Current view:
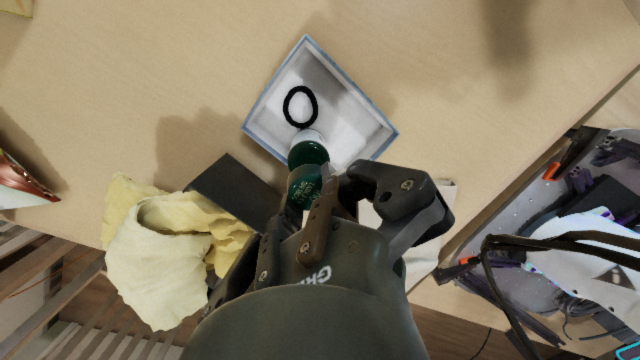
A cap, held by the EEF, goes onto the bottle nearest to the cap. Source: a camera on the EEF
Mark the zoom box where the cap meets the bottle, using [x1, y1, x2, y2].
[230, 110, 330, 210]
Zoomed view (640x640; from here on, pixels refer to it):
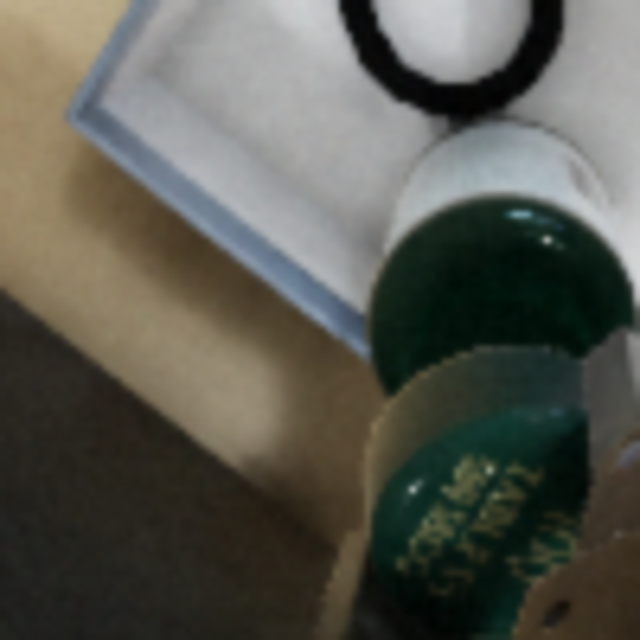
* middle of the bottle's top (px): (503, 388)
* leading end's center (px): (502, 461)
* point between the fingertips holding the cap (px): (528, 481)
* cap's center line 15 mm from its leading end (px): (520, 528)
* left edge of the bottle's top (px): (408, 387)
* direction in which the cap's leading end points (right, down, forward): [-0.20, -0.58, 0.79]
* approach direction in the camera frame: [-0.05, -0.43, 0.90]
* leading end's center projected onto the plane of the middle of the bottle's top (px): (503, 378)
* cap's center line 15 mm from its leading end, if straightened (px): (502, 511)
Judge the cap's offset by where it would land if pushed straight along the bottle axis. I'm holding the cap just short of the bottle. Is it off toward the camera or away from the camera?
It's off toward the camera.
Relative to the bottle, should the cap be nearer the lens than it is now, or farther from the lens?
Farther
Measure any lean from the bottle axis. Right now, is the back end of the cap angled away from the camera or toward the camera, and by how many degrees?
Away from the camera, 11 degrees
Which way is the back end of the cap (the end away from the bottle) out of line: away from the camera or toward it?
Away from the camera
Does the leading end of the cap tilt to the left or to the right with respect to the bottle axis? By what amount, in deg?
left, 9°
